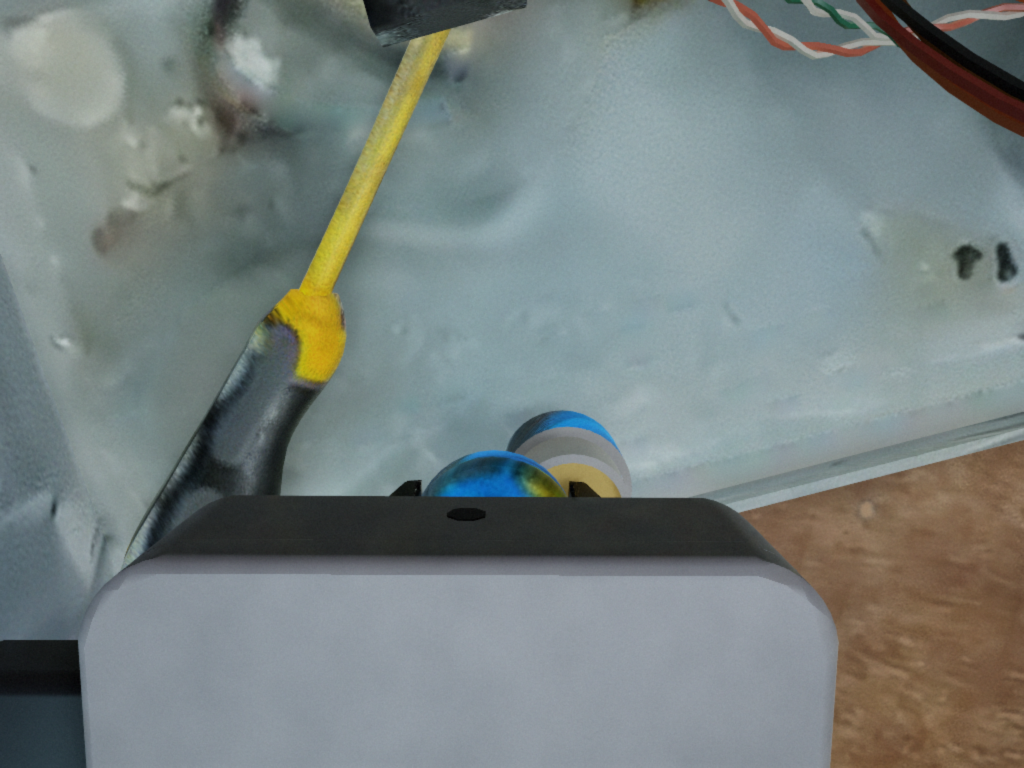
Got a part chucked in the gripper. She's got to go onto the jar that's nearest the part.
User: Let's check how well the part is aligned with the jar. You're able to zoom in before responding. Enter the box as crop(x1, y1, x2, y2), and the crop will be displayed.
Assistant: crop(250, 250, 690, 690)
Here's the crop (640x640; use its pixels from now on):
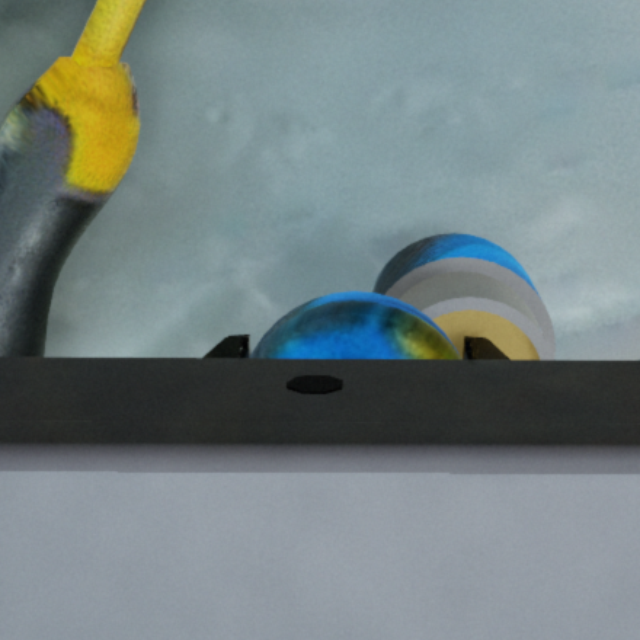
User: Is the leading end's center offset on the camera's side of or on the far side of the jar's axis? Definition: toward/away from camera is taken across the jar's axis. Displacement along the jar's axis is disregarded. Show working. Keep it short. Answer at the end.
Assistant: Leading end at (355, 406), jar at (468, 383)
Gap along the axis ≈ 10.9 mm
Pushed straight on, it lands at (356, 382)
Its miss has a component of 12.3 px towards the camera
Scale that way ≈ 6.29 px/mm
Offset = 12.3 / 6.29 = 2.0 mm
Final answer: Camera's side
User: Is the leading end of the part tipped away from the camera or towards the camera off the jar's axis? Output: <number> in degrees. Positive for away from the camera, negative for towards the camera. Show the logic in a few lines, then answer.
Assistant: If it were straight, the part would be seen about 20° from end-on
It's seen about 11° from end-on
Its rear end leans 20 - 11 = 9° towards the camera, so its leading end points away from the camera
Final answer: 9
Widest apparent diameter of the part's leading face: 233 px
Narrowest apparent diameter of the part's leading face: 230 px
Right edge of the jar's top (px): (557, 373)
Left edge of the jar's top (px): (379, 392)
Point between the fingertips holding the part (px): (356, 346)
